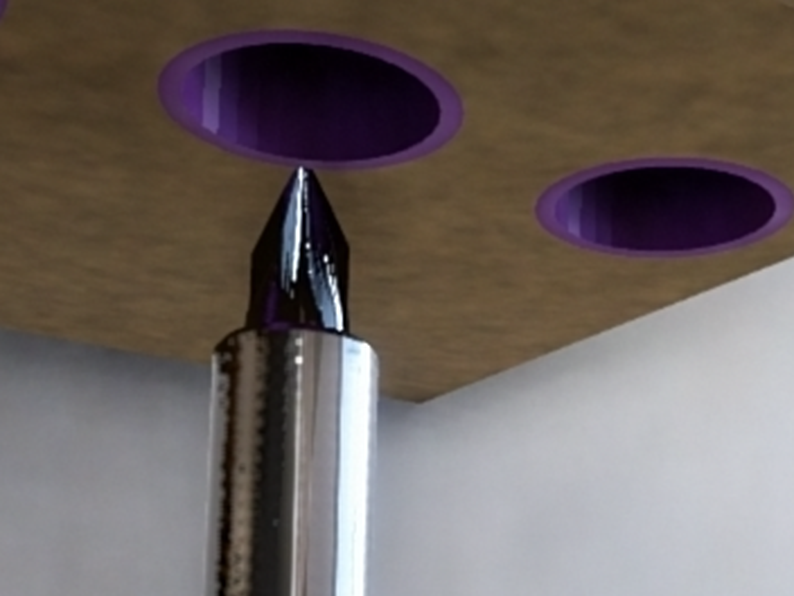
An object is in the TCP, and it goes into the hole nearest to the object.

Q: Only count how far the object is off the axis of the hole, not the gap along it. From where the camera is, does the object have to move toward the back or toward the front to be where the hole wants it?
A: front
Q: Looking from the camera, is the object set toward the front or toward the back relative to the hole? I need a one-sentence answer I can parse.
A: It is set toward the back.
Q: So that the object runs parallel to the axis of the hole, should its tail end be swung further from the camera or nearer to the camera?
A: Further
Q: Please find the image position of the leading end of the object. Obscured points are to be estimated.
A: (303, 170)
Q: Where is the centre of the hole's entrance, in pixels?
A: (312, 107)
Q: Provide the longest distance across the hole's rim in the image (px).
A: 260 px
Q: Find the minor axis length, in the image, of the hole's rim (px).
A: 115 px
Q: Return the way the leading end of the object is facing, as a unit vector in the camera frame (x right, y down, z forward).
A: [0.01, -0.98, 0.18]
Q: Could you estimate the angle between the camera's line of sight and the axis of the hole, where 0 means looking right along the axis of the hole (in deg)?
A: 65°
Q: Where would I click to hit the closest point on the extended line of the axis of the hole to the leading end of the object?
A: (310, 153)
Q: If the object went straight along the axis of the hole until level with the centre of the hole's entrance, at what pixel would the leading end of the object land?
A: (305, 125)
